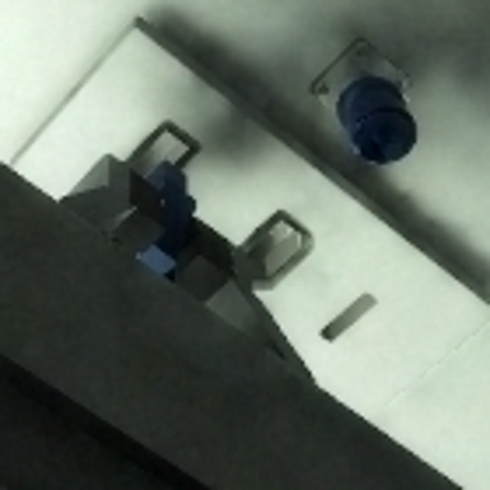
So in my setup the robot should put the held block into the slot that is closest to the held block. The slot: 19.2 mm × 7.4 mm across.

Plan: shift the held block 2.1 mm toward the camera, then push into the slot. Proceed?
Not yet. Tilt the held block's tail end 4° toward the camera, pivoting on its leading end. Then make that move, and slide it straight in.
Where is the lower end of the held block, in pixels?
(150, 192)
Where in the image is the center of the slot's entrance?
(152, 166)
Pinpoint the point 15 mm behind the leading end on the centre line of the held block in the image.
(147, 231)
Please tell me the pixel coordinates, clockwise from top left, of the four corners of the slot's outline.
(166, 129), (190, 148), (138, 202), (114, 184)
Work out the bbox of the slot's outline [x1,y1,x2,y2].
[114, 129, 190, 202]
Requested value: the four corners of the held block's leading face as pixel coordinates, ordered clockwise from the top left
(113, 208), (165, 158), (187, 175), (135, 224)
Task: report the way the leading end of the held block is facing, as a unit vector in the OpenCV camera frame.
[0.07, -0.43, 0.90]
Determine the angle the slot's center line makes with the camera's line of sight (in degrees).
28
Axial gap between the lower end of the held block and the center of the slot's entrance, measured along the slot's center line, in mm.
8.2 mm
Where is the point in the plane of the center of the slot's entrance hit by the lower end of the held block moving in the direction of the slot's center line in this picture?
(150, 174)
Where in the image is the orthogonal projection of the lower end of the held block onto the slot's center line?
(151, 184)
